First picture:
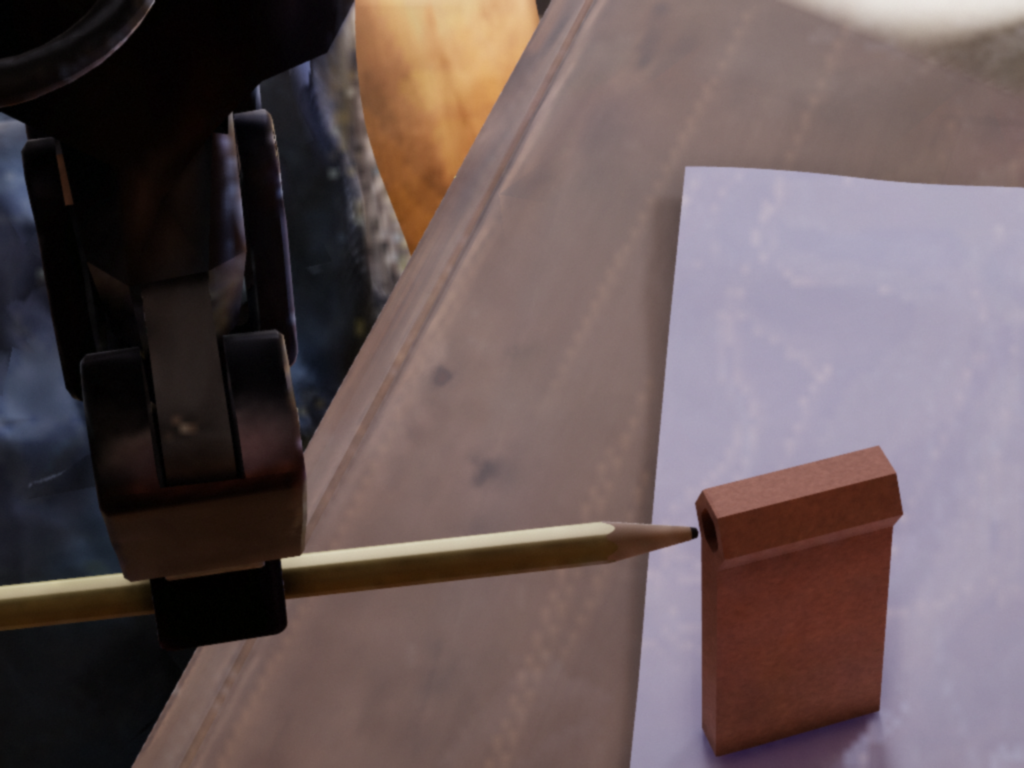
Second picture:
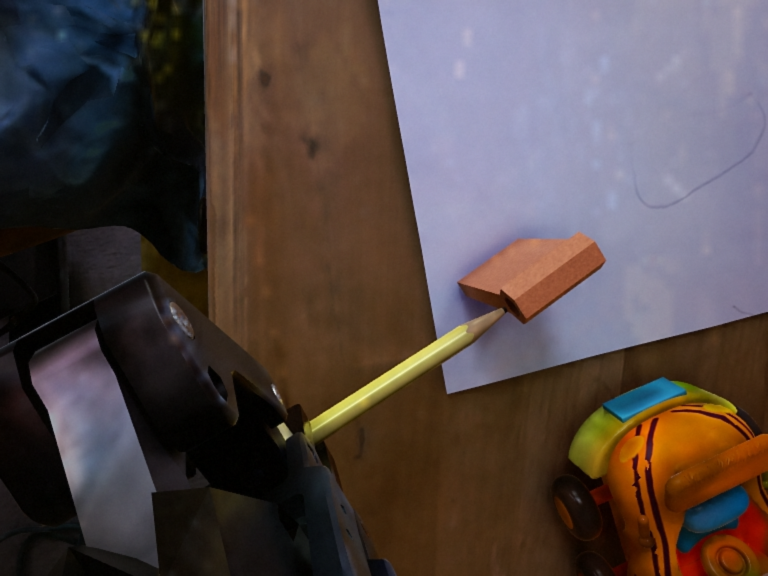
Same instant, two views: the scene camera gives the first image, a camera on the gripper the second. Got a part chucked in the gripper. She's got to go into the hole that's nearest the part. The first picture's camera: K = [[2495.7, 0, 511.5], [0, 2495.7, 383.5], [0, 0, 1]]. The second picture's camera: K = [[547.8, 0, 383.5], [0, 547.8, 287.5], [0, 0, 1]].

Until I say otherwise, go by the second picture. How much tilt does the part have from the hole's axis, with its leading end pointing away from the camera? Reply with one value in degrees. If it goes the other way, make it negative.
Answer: 7

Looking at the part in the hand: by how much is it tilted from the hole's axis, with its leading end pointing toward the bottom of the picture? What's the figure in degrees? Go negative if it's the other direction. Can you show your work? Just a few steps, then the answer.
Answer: Leading end at (506,308)
50 mm back along its center line: (381,389)
If it were straight, that would be at (386,396)
The difference has a component of 8.1 px toward the top of the picture
At about 3.12 px/mm, that's 8.1 / 3.12 = 2.6 mm
Its rear end leans asin(2.6 / 50) = 3° that way, so its leading end points toward the bottom of the picture
So: 3
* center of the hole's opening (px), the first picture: (709,531)
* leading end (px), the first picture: (698,532)
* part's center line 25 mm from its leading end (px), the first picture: (559,547)
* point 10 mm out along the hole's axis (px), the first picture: (655,544)
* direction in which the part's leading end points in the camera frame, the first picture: [0.98, -0.09, 0.19]
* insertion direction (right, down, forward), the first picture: [0.96, -0.23, 0.19]
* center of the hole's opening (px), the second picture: (512,306)
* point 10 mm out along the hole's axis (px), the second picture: (488,324)
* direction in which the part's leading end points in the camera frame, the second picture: [0.84, -0.51, 0.19]
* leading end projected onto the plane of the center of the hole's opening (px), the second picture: (511,305)
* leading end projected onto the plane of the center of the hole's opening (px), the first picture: (708,529)
